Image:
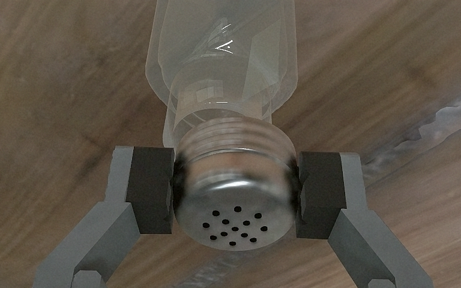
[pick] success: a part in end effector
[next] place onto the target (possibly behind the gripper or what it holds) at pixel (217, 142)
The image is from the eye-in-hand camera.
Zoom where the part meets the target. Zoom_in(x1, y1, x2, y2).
zoom_in(90, 28, 350, 288)
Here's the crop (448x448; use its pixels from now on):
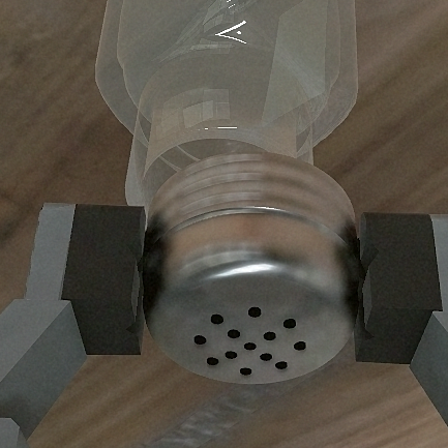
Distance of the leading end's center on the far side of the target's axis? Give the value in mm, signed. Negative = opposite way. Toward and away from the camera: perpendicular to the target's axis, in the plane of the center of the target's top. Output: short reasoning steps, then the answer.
Leading end at (251, 228), target at (219, 197)
Gap along the axis ≈ 4.6 mm
Pushed straight on, it lands at (251, 207)
Its miss has a component of 8.7 px to the far side
Scale that way ≈ 4.37 px/mm
Offset = 8.7 / 4.37 = 2.0 mm
Final answer: 2.0
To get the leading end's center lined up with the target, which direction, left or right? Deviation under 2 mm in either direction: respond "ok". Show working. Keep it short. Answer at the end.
Leading end at (251, 228), target at (219, 197)
Gap along the axis ≈ 4.6 mm
Pushed straight on, it lands at (251, 207)
Its miss has a component of 32.3 px right
Scale that way ≈ 6.23 px/mm
Offset = 32.3 / 6.23 = 5.2 mm
Final answer: Left
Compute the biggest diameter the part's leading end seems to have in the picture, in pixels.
207
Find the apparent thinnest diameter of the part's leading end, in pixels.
141
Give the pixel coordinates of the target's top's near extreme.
(222, 124)
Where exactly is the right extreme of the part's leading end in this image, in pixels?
(354, 231)
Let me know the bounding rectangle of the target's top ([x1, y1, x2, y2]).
[125, 126, 313, 258]
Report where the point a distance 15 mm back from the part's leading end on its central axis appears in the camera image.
(250, 303)
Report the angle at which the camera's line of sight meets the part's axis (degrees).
47
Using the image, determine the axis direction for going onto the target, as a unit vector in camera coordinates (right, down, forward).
[0.03, -0.71, 0.70]
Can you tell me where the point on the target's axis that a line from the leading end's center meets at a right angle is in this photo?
(218, 217)
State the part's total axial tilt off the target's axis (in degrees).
1
